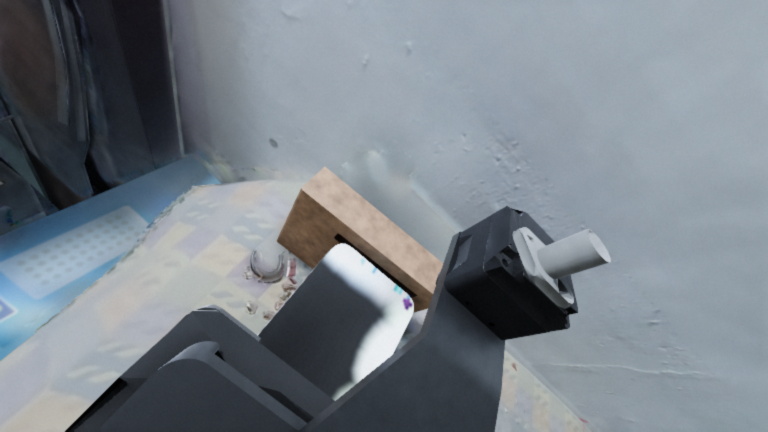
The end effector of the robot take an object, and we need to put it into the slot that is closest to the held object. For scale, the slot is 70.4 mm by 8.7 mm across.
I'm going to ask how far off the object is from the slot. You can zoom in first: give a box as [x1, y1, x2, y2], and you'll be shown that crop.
[250, 160, 510, 420]
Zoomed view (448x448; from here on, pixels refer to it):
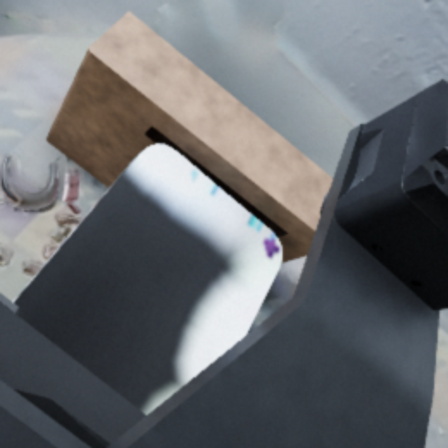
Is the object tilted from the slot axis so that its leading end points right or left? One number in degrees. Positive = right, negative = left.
4
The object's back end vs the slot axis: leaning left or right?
Left
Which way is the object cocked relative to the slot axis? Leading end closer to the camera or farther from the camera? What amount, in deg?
Closer, 6 degrees
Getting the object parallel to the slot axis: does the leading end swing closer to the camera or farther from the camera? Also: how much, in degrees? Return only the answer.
Farther, 6 degrees
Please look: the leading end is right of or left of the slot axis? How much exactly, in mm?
Right, 3.2 mm
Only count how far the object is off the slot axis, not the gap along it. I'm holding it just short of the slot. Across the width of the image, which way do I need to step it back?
To the left.
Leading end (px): [221, 192]
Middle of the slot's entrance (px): [216, 184]
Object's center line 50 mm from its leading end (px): [144, 309]
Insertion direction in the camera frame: [0.42, -0.63, 0.65]
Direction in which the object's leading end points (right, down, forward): [0.50, -0.66, 0.55]
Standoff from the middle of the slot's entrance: 3.2 mm
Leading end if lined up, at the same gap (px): [213, 190]
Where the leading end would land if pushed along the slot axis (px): [224, 186]
